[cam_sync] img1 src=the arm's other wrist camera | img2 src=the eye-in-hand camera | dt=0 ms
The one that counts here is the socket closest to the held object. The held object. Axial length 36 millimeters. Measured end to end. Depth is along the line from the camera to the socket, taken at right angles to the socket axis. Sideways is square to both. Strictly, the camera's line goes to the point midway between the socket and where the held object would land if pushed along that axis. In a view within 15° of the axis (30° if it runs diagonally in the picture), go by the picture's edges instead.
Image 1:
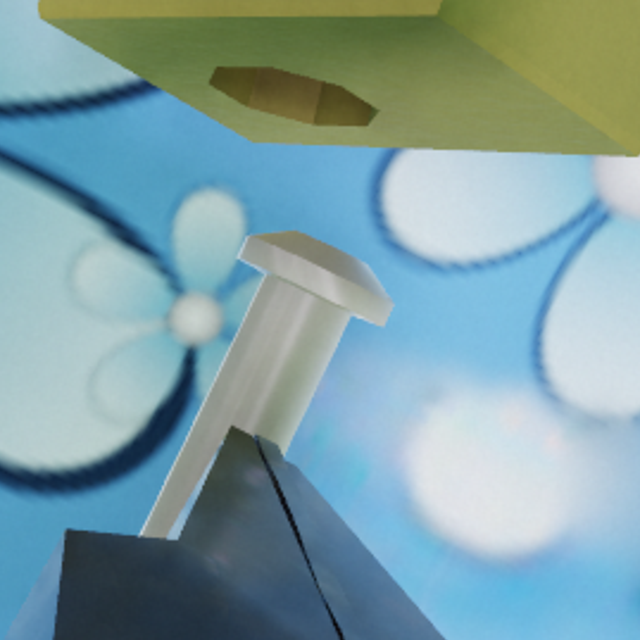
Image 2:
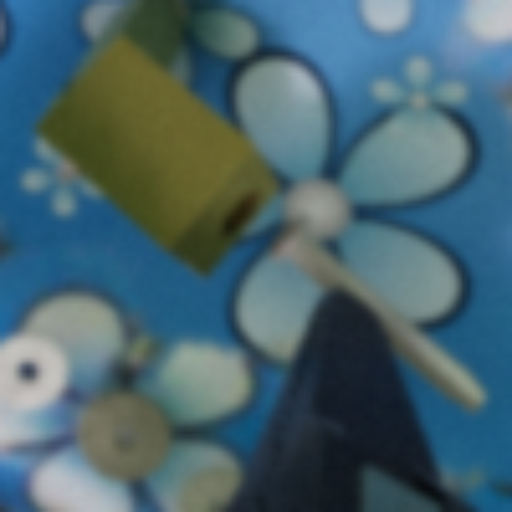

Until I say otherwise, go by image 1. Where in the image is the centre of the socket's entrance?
[292, 97]

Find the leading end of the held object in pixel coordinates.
[330, 247]

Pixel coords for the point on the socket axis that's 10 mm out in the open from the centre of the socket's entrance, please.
[246, 286]

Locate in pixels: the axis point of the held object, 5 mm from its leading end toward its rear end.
[286, 338]

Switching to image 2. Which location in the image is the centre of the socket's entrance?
[241, 212]

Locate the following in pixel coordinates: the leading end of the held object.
[280, 231]

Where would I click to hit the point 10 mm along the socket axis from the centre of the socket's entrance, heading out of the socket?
[291, 256]

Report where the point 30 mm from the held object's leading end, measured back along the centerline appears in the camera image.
[446, 374]

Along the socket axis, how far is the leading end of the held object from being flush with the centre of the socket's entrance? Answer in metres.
0.0073 m

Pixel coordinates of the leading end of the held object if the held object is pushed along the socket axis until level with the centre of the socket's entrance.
[243, 199]

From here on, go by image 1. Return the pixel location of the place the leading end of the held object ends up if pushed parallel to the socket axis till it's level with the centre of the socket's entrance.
[363, 108]

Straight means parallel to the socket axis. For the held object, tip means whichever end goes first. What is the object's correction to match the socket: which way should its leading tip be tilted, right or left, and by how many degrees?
Left, 12 degrees

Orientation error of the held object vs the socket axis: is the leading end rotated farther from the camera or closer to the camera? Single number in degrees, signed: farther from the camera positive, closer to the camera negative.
-10

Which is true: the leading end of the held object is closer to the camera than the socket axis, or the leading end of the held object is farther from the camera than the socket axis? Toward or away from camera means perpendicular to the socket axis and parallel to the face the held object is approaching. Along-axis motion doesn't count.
Closer

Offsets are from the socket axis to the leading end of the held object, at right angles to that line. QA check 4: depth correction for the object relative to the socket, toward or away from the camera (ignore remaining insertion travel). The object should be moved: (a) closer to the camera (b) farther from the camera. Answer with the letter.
b

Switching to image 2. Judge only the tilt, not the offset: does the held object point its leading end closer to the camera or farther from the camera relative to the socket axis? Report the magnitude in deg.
Closer, 16°

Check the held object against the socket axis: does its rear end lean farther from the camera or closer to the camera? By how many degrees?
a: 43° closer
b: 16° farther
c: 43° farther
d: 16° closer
b

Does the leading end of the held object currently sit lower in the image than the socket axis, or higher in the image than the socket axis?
Higher
